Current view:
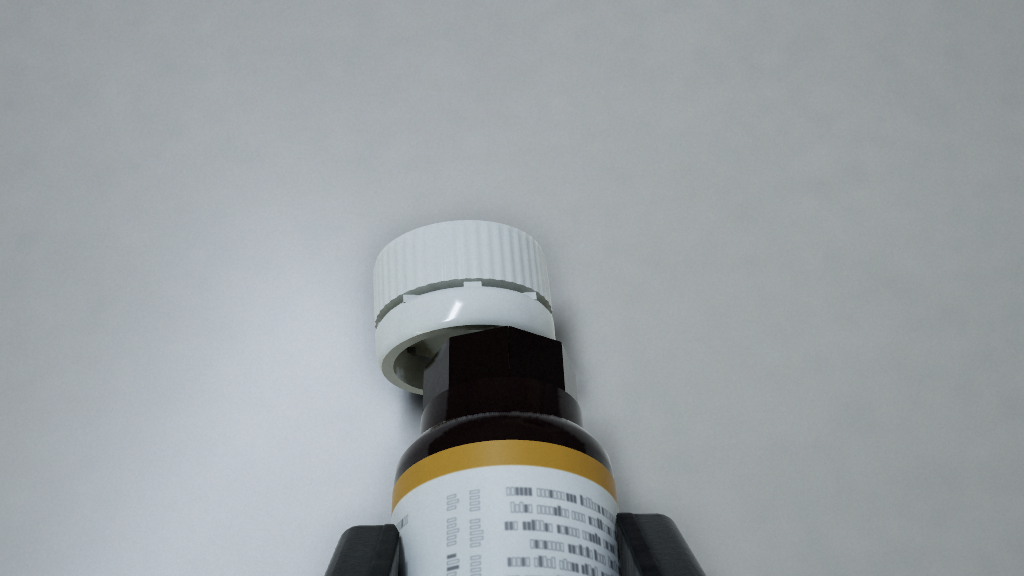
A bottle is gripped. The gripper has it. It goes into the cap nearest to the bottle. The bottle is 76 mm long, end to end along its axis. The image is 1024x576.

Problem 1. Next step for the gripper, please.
Swing the bottle's tail end 3 degrees right and 10 degrees to the far side, pivoting on its leading end. Move the bottle 3.9 mm left and 6.5 mm to the far side. Then push it straight in.
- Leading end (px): (500, 371)
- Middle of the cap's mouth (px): (467, 363)
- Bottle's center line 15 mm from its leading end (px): (504, 485)
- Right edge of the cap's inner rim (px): (541, 356)
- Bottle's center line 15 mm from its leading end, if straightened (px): (511, 494)
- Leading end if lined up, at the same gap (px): (470, 395)
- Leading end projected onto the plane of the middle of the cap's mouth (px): (496, 337)
